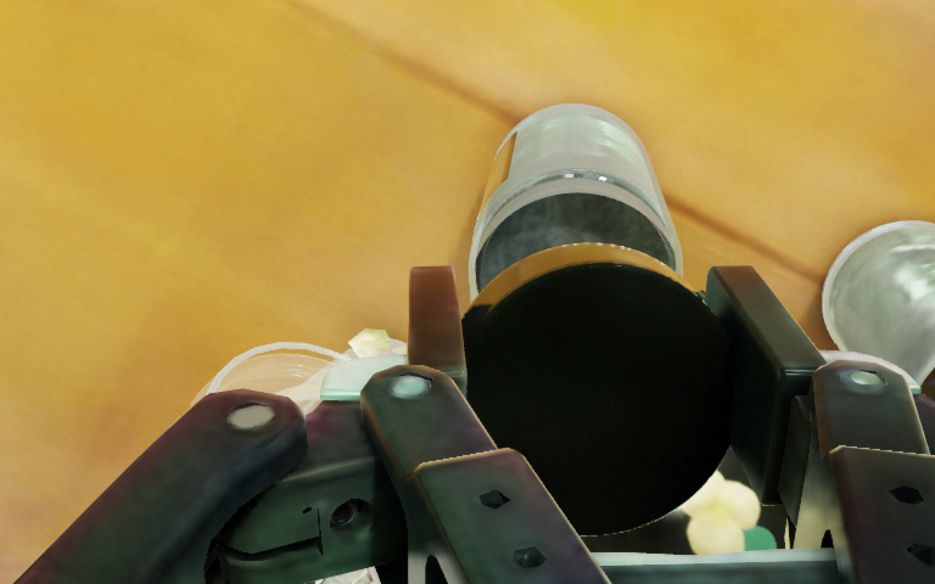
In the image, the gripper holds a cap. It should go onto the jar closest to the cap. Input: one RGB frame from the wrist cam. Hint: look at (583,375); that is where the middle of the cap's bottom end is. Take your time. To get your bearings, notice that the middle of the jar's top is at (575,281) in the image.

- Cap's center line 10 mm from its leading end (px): (594,398)
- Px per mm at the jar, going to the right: 5.2
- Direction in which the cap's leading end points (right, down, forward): [-0.05, -0.28, 0.96]
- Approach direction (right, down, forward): [0.08, -0.33, 0.94]
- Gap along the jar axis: 34.4 mm
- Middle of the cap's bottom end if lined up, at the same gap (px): (578,350)
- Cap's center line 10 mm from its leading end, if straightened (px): (585,402)
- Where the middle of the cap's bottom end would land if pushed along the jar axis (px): (580,302)

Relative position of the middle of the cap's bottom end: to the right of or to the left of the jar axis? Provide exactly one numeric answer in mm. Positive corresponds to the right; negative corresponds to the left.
0.8

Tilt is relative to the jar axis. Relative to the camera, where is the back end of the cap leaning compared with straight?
Toward the camera

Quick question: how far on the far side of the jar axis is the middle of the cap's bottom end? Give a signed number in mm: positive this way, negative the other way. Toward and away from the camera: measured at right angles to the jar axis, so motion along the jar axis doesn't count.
4.4

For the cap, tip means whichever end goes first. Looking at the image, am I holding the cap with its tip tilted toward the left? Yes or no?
Yes

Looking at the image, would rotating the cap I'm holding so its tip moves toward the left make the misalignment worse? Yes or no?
Yes
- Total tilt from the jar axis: 8 deg
